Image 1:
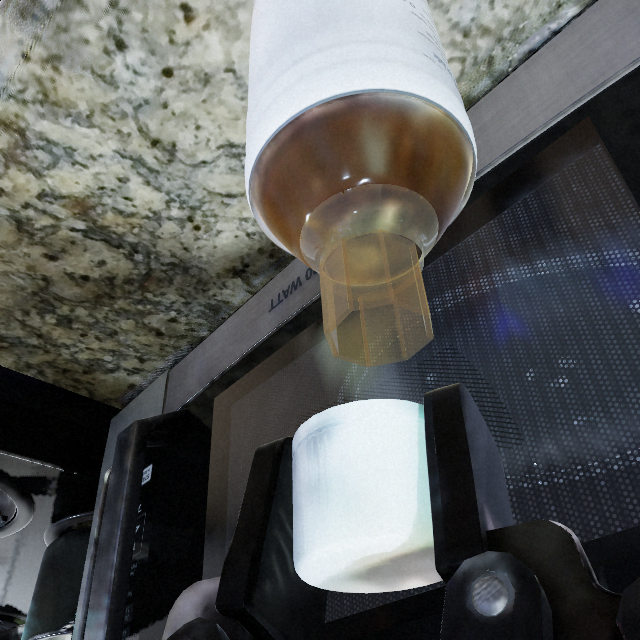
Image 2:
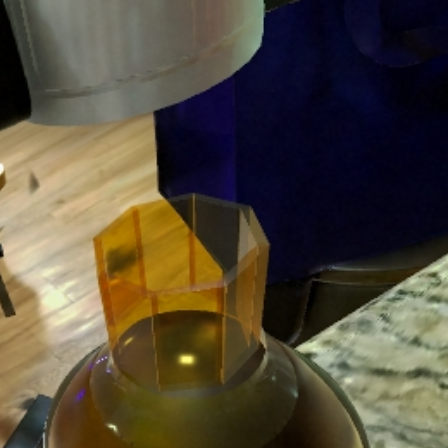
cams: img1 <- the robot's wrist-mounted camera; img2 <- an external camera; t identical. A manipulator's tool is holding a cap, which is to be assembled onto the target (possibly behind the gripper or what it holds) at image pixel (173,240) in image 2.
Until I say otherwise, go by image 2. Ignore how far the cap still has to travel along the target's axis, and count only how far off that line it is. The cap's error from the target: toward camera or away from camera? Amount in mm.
Away from camera, 2.9 mm.

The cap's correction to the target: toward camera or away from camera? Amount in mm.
Toward camera, 2.9 mm.

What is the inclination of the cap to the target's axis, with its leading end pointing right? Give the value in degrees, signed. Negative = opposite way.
0

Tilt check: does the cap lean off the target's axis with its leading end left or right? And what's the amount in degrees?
0 degrees

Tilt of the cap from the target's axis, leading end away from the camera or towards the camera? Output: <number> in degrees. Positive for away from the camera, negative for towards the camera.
-1
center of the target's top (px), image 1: (379, 335)
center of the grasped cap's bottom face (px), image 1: (370, 439)
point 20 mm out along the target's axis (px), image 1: (390, 413)
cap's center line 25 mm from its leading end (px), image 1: (386, 573)
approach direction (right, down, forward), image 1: [-0.06, -0.78, 0.62]
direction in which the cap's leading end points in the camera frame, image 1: [-0.06, -0.78, 0.63]
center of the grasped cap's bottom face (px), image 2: (122, 64)
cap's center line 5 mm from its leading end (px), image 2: (118, 20)
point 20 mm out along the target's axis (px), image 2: (166, 116)
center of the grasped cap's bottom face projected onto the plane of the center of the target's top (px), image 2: (140, 234)
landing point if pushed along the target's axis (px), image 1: (357, 330)
